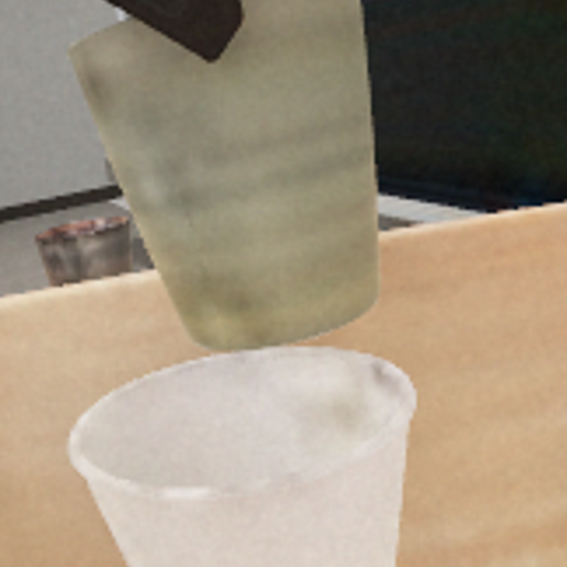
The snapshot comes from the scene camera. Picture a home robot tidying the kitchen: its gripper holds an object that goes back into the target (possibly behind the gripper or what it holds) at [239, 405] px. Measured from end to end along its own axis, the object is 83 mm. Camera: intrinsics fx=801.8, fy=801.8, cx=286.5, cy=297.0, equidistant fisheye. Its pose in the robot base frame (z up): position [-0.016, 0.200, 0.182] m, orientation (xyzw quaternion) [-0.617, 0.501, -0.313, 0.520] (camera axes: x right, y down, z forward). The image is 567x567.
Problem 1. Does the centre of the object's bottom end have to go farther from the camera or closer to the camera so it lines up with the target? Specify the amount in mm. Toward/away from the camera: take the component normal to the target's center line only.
Unclear from this view: probably between 24.0 mm closer and 14.0 mm closer. I'd look again from closer, or from another side.

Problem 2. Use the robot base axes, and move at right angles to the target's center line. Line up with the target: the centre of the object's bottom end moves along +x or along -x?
-x

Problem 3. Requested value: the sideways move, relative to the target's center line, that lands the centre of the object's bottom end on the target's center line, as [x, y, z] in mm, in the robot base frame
[-26.0, 5.8, 0.0]

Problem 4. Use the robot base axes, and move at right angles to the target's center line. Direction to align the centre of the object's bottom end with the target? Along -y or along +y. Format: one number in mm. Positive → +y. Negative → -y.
5.8

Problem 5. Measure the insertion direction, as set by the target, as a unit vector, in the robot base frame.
[0.00, 0.00, -1.00]

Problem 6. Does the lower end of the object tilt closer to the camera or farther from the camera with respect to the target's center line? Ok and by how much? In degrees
1° closer

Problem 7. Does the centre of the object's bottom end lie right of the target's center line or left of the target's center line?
Right

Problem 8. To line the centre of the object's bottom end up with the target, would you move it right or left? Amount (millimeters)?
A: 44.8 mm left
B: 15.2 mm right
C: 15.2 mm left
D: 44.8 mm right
C

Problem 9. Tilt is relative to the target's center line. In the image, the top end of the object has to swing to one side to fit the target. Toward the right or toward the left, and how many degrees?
Toward the right, 5°

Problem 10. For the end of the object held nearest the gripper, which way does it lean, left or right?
left
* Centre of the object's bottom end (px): (285, 317)
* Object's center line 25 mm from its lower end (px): (263, 229)
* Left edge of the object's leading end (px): (191, 340)
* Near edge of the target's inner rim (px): (244, 482)
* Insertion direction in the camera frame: [0.13, 0.96, 0.26]
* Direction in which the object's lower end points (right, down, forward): [0.22, 0.94, 0.25]
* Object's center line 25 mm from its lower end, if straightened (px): (272, 227)
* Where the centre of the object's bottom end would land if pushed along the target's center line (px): (292, 367)
